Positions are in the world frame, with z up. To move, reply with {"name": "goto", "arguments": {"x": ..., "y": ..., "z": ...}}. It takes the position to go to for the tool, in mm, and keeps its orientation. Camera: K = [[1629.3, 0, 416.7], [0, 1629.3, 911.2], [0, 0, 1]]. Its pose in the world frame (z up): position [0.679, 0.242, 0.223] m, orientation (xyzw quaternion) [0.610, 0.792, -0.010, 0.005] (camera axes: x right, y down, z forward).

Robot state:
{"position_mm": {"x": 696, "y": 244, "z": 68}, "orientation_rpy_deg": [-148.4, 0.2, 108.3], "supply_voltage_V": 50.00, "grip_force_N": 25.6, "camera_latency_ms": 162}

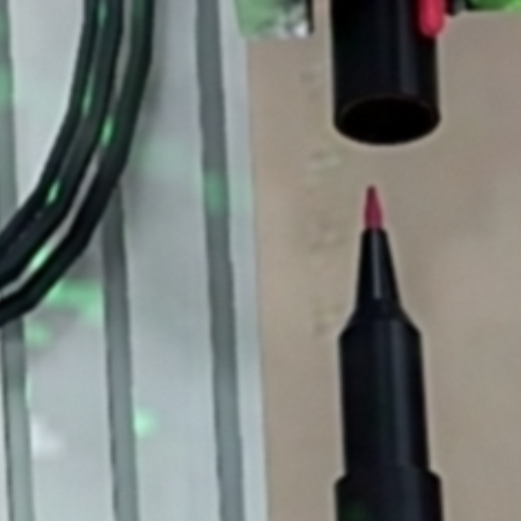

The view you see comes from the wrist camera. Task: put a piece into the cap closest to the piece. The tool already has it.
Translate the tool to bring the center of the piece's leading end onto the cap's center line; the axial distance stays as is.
{"name": "goto", "arguments": {"x": 695, "y": 246, "z": 70}}
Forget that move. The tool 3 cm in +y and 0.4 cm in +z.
{"name": "goto", "arguments": {"x": 696, "y": 274, "z": 72}}
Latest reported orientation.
[-148.4, 0.2, 108.3]
